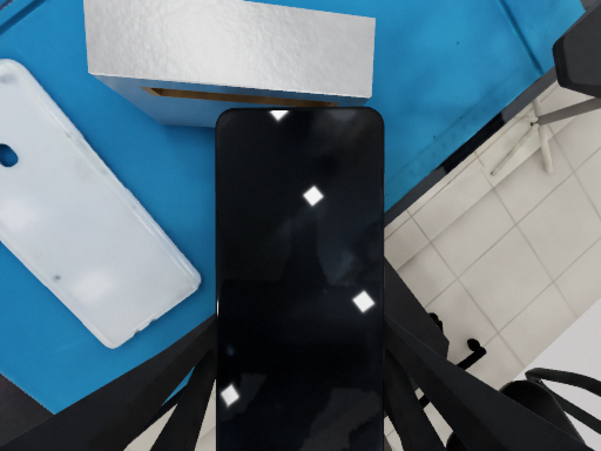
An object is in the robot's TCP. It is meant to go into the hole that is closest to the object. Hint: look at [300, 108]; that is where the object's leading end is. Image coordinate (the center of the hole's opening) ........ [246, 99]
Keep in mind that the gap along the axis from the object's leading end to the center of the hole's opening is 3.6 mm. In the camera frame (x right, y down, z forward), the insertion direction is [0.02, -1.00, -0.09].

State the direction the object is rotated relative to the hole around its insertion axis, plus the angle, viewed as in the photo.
counterclockwise, 8°

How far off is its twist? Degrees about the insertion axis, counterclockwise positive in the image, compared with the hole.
+8

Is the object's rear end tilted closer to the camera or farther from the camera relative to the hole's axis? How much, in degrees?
Closer, 5 deg

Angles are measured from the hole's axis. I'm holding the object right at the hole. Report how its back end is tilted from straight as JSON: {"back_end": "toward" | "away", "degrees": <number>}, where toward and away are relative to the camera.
{"back_end": "toward", "degrees": 5}
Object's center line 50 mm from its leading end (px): [299, 219]
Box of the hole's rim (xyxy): [151, 87, 331, 108]
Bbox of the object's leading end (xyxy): [230, 105, 370, 111]
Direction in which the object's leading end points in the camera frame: [0.01, -1.00, -0.01]
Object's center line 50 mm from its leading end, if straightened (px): [298, 219]
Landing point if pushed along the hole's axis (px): [300, 100]
